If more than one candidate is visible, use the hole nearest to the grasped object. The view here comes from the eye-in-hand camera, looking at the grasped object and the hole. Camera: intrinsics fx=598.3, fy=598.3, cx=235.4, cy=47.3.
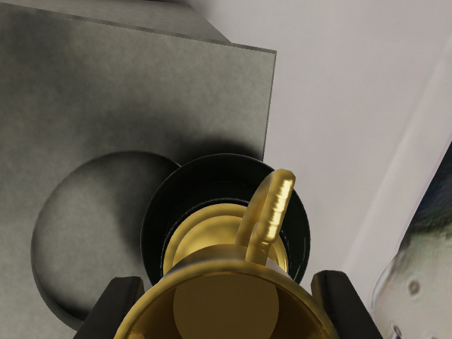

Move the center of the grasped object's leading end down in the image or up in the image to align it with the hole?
down
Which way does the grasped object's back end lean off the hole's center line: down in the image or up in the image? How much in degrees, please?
up, 1 degree
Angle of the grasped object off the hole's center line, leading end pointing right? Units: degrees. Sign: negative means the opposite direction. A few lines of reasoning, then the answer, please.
Leading end at (225, 239)
50 mm back along its center line: (226, 289)
If it were straight, that would be at (290, 290)
The difference has a component of 61.9 px left
At about 4.67 px/mm, that's 61.9 / 4.67 = 13.3 mm
Its back end leans asin(13.3 / 50) = 15° that way, so its leading end points right
So: +15
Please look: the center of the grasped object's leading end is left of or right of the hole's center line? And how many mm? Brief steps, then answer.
Leading end at (225, 239), hole at (128, 243)
Gap along the axis ≈ 7.0 mm
Pushed straight in, it lands at (219, 234)
Its miss has a component of 91.5 px right
Scale that way ≈ 3.41 px/mm
Offset = 91.5 / 3.41 = 26.8 mm
So: right, 26.8 mm
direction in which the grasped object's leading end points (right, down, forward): [-0.02, 0.12, 0.99]
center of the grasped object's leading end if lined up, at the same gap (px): (130, 249)
